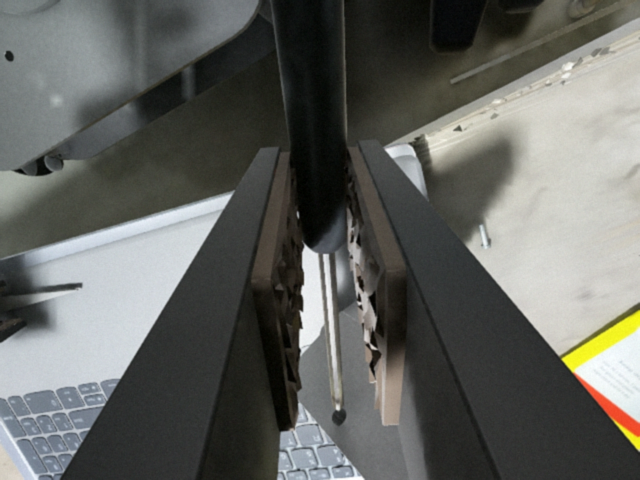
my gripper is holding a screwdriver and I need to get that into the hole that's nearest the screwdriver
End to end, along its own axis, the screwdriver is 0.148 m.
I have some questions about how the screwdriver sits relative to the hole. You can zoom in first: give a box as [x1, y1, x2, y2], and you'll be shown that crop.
[260, 350, 360, 450]
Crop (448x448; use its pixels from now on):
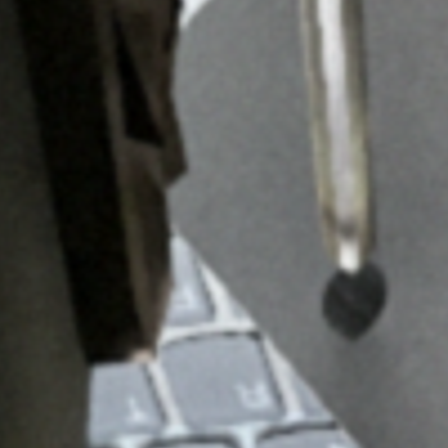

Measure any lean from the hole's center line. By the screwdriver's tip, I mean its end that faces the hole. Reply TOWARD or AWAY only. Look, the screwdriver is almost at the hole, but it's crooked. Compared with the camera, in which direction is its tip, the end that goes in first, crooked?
AWAY

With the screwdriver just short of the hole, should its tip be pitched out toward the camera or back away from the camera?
Out toward the camera

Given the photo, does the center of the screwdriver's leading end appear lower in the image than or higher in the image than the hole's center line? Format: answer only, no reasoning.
Higher

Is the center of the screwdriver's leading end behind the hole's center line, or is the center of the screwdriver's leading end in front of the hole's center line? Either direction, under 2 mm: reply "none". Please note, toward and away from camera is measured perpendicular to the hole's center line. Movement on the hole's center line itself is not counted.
none

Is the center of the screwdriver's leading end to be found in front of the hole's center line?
No

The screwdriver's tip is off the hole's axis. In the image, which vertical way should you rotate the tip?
Up

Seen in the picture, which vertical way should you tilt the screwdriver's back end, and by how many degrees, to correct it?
Down, 20.4°
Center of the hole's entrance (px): (354, 300)
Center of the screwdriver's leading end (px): (352, 275)
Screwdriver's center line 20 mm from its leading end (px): (340, 122)
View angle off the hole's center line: 39.4°
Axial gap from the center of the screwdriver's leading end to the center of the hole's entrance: 0.2 mm
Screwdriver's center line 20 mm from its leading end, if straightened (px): (216, 146)
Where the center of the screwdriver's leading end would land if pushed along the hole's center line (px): (353, 276)
